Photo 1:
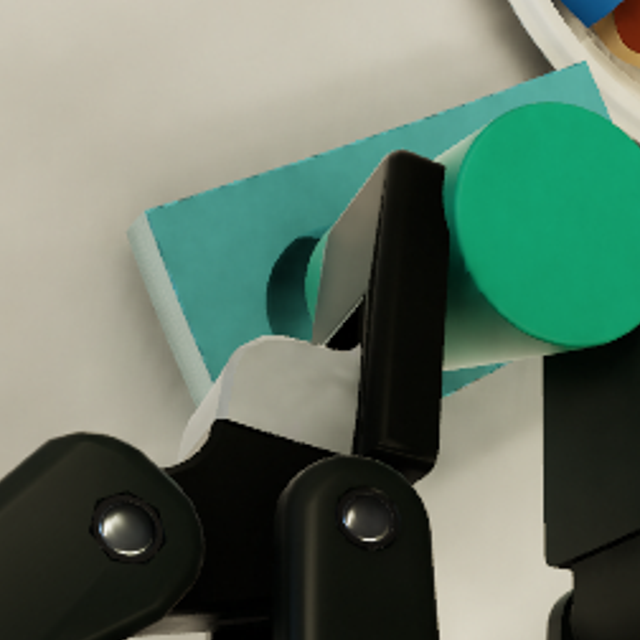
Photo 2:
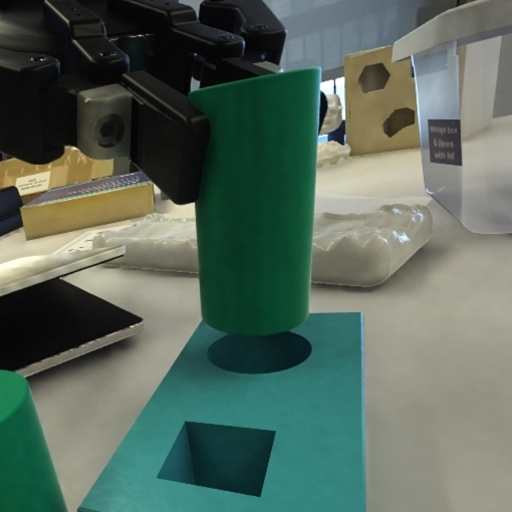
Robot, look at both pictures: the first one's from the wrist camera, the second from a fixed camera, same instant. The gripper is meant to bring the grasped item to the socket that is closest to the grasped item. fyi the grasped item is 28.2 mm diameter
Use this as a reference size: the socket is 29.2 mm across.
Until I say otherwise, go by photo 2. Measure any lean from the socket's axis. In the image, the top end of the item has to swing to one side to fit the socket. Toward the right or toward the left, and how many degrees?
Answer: Toward the left, 4°

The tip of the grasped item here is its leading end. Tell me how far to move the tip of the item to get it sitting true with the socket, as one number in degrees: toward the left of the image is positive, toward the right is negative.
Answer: -4°

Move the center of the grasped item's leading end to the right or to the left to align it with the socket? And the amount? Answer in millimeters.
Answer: 0.3 mm right

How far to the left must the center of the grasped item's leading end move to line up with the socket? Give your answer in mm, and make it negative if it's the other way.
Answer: -0.3

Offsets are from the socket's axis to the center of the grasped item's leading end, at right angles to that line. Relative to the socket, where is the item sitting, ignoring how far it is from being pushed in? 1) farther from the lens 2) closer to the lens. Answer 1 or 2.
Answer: 2

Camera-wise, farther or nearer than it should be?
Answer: Nearer
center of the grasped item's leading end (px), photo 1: [387, 292]
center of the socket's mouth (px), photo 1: [346, 304]
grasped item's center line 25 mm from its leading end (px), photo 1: [449, 269]
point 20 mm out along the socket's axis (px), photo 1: [387, 299]
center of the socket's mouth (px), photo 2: [257, 349]
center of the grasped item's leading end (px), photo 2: [253, 313]
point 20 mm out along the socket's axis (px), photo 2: [251, 286]
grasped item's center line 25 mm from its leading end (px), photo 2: [252, 225]
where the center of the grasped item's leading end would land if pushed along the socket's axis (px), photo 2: [256, 354]
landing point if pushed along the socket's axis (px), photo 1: [360, 296]
